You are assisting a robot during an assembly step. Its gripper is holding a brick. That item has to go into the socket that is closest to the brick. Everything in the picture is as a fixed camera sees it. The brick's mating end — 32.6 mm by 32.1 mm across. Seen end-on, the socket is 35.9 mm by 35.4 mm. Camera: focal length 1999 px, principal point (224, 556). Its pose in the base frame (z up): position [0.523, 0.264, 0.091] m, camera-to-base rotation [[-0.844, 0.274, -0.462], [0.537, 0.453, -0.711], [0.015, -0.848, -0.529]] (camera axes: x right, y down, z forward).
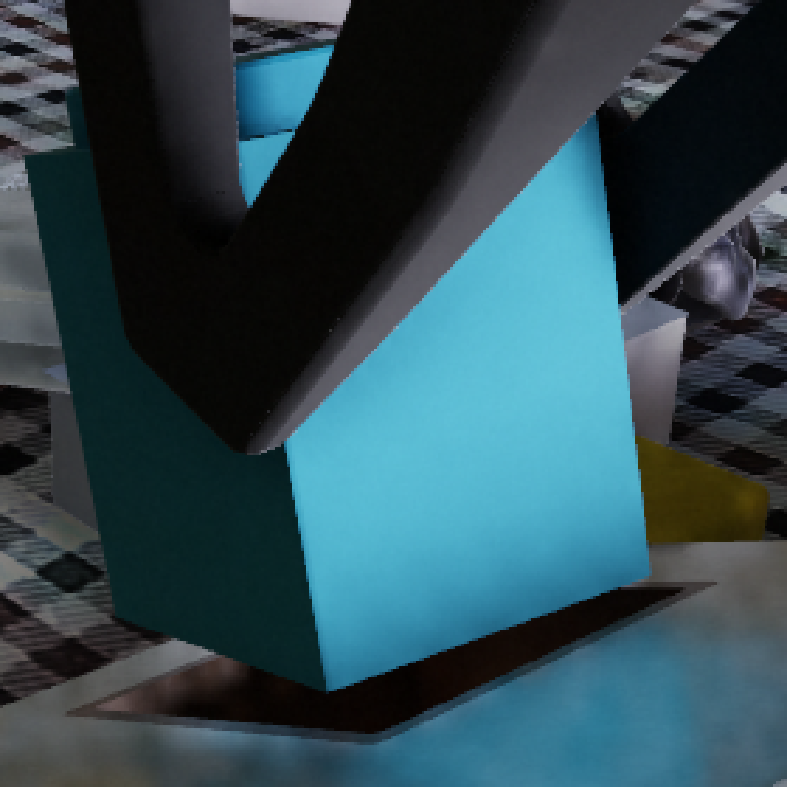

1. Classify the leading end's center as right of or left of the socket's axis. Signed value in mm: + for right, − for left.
0.2
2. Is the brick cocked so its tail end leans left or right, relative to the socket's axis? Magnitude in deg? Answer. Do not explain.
Right, 4 degrees
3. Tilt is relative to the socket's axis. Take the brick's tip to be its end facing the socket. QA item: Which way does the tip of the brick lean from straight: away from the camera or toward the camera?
The tip leans 6° away from the camera.
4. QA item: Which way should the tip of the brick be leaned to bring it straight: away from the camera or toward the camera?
The tip should be leaned 6° toward the camera.
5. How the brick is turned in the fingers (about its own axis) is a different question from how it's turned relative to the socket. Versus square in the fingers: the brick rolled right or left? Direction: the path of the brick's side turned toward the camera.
Left
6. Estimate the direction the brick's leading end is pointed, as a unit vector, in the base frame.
[0.01, 0.33, -0.94]
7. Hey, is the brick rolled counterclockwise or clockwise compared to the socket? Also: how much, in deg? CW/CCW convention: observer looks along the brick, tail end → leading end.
Clockwise, 8 degrees
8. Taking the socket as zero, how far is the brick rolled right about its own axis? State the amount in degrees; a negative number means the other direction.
-8
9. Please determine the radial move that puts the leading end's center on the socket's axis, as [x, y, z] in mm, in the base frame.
[0.3, 0.1, 0.1]
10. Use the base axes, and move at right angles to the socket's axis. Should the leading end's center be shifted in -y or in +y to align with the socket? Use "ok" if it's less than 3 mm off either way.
ok
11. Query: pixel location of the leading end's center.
(375, 598)
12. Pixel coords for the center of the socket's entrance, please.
(384, 649)
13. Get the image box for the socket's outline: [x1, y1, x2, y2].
[86, 586, 694, 733]
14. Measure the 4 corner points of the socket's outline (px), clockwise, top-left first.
(86, 710), (389, 587), (694, 586), (377, 733)
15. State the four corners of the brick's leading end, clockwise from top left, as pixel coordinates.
(108, 622), (411, 522), (660, 574), (327, 698)
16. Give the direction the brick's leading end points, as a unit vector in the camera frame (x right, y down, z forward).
[0.15, 0.95, 0.26]
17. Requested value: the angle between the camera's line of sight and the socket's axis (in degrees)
77 degrees
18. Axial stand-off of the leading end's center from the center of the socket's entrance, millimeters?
4.2 mm
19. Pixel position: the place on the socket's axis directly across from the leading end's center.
(373, 600)
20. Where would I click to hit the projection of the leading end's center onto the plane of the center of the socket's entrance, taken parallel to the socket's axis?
(386, 648)
